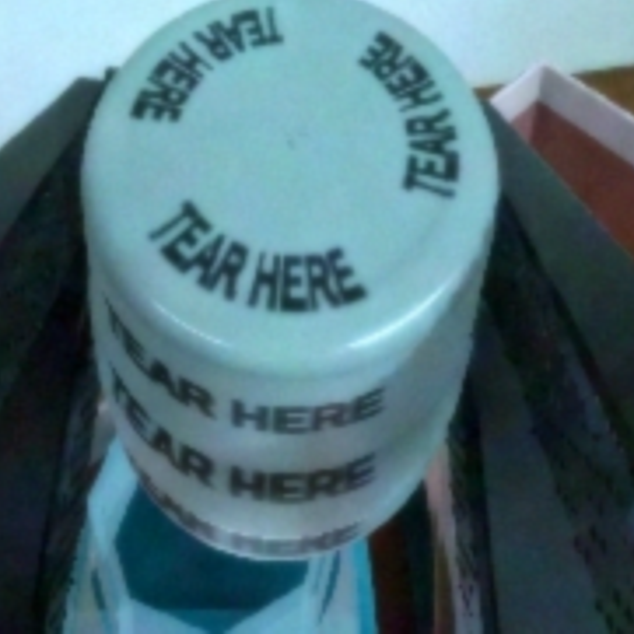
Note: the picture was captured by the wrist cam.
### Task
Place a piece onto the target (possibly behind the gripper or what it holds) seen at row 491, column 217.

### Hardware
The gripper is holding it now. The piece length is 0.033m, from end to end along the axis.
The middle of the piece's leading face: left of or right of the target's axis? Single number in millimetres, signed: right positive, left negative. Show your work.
Leading end at (280, 347), target at (217, 491)
Gap along the axis ≈ 24.2 mm
Pushed straight on, it lands at (274, 494)
Its miss has a component of 56.9 px right
Scale that way ≈ 9.6 px/mm
Offset = 56.9 / 9.6 = 5.9 mm
=> 5.9
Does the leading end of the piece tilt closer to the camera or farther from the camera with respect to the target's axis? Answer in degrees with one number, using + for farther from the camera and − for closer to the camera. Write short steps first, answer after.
Leading end at (280, 347)
30 mm back along its center line: (290, 157)
If it were straight, that would be at (290, 110)
The difference has a component of 44.0 px closer to the camera
At about 10.36 px/mm, that's 44.0 / 10.36 = 4.2 mm
Its top leans asin(4.2 / 30) = 8° that way, so its leading end points farther from the camera
=> 8
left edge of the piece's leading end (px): (109, 348)
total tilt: 8 deg
